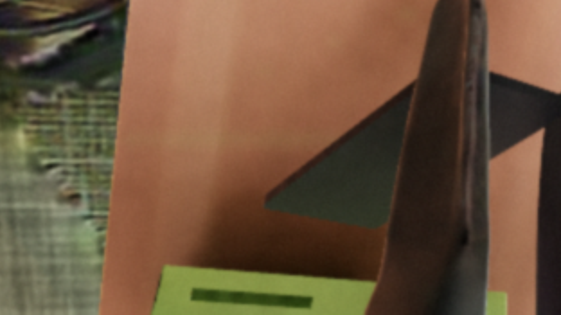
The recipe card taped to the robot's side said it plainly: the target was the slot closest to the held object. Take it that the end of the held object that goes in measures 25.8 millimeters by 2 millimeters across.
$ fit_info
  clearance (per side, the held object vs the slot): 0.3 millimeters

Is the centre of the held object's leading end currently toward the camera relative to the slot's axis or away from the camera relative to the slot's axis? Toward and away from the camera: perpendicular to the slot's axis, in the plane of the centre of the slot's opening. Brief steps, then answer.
Leading end at (320, 214), slot at (252, 298)
Gap along the axis ≈ 36.2 mm
Pushed straight in, it lands at (294, 273)
Its miss has a component of 36.7 px away from the camera
Scale that way ≈ 4.61 px/mm
Offset = 36.7 / 4.61 = 8.0 mm
Final answer: away
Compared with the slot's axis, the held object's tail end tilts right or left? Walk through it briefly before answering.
Leading end at (320, 214)
50 mm back along its center line: (454, 123)
If it were straight, that would be at (371, 98)
The difference has a component of 87.9 px right
At about 5.96 px/mm, that's 87.9 / 5.96 = 14.7 mm
Its tail end leans asin(14.7 / 50) = 17° that way, so its leading end points left
Final answer: right
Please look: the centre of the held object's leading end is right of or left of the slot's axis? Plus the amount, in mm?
right, 6.8 mm
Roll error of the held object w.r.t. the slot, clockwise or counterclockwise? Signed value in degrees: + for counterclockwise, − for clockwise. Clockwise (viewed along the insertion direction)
2
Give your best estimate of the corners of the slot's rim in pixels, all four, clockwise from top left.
(192, 288), (312, 296), (311, 308), (189, 300)
